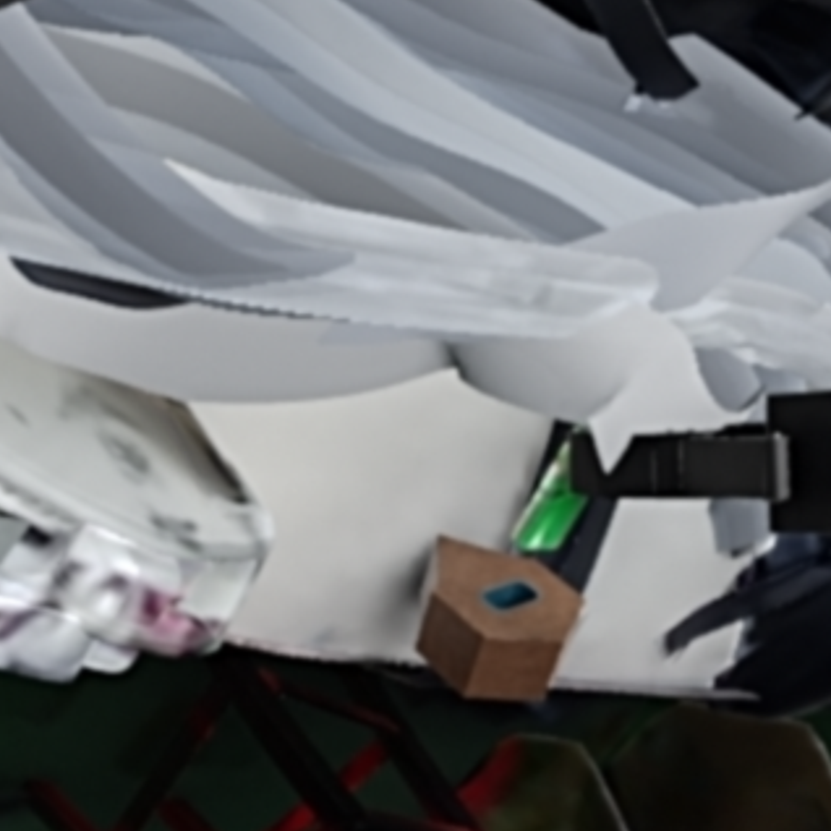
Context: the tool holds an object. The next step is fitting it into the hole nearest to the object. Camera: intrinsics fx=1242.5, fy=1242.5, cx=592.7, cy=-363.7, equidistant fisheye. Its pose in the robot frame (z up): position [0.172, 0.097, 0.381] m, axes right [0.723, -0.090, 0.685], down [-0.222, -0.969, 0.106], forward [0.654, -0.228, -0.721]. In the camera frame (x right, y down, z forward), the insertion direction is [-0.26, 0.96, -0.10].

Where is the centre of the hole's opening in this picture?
(510, 595)
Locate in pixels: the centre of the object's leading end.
(532, 545)
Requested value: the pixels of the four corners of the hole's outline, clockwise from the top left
(478, 593), (521, 580), (542, 597), (499, 611)
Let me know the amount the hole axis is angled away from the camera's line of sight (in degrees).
52
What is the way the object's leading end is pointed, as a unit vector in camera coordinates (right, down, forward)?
[-0.44, 0.88, -0.17]
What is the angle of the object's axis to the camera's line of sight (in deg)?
61
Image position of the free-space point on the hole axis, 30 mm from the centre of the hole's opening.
(527, 548)
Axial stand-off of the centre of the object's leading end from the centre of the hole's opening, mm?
30.7 mm
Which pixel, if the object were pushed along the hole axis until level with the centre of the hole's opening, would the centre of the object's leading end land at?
(515, 593)
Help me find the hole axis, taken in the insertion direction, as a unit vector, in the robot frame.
[-0.47, -0.89, 0.00]
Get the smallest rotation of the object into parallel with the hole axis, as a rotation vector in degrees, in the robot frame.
[-5, 2, 11]
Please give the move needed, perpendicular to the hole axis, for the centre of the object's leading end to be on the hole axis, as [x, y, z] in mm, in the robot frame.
[-2.7, 1.4, 0.1]
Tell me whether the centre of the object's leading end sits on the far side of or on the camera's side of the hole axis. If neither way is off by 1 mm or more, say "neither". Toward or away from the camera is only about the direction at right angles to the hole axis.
Far side
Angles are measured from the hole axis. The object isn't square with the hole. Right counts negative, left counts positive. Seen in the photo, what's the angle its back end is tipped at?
-11°
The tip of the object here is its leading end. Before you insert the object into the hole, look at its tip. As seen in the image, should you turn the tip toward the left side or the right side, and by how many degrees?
The right side, 11 degrees
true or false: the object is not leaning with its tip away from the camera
true
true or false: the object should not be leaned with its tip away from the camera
false
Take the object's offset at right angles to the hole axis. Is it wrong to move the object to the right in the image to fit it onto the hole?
Yes
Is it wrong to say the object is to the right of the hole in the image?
No
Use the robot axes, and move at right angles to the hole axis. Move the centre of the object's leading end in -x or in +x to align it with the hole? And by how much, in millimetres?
2.7 mm -x
